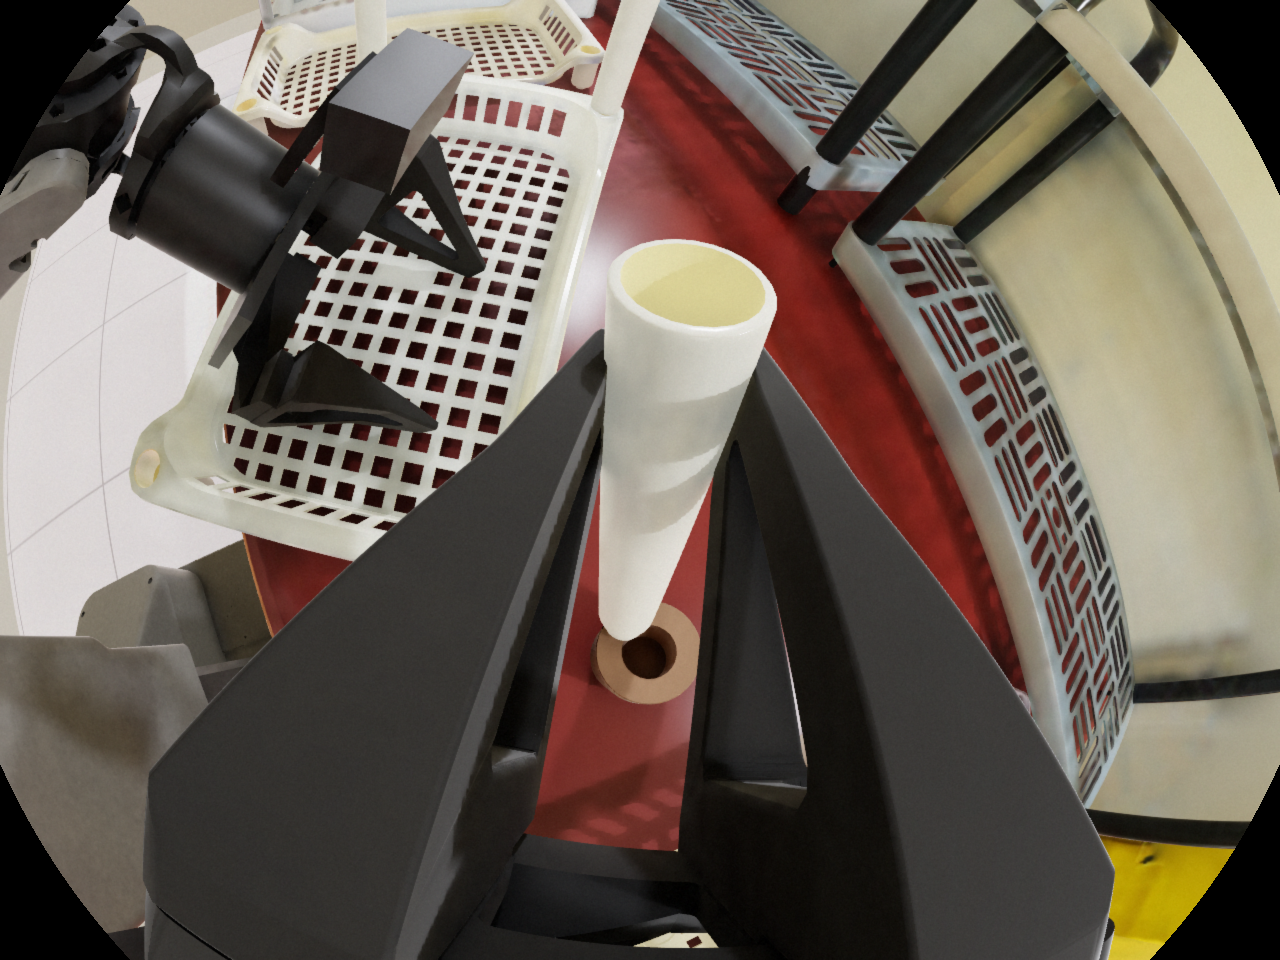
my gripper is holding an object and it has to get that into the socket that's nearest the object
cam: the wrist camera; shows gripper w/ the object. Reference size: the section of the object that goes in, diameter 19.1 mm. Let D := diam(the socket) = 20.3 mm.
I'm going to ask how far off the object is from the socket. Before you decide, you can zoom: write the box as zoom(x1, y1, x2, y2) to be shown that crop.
zoom(520, 540, 730, 750)
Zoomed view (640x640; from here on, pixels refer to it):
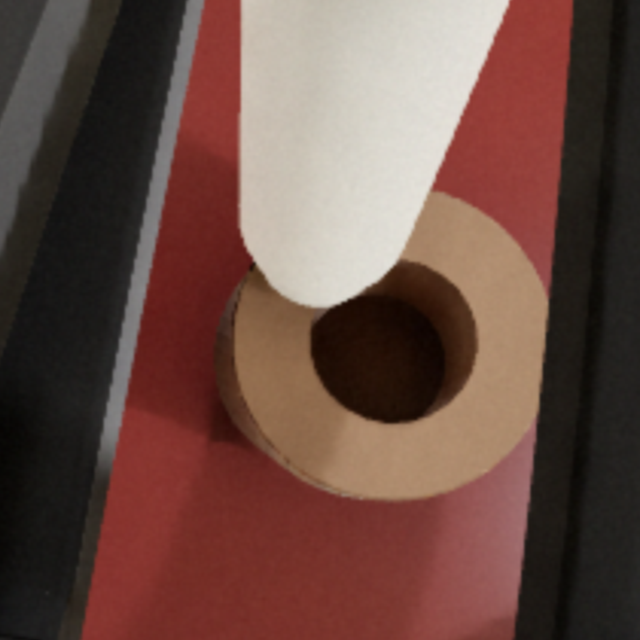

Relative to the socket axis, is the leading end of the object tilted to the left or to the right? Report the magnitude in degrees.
Left, 1 degree

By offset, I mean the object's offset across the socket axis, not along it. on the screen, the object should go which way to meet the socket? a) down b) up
a

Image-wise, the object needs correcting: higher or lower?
Lower

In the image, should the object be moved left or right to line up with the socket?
Right

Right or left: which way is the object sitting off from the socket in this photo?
left

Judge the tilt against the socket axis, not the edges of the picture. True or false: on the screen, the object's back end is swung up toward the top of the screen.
True

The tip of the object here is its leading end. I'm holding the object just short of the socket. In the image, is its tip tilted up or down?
Down

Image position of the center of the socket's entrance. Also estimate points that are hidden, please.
[394, 340]

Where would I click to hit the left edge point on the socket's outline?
[309, 340]

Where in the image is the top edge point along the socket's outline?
[393, 258]

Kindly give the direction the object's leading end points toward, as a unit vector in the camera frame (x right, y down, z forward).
[-0.08, 0.53, 0.85]

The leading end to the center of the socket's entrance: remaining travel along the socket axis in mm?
Hard to tell from nearly end-on: probably 0 to 17 mm. A look from the side would help.

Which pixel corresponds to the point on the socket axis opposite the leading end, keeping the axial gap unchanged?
[395, 339]

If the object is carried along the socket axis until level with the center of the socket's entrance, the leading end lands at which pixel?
[317, 250]

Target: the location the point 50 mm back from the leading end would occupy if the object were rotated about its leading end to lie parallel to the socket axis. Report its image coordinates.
[337, 157]
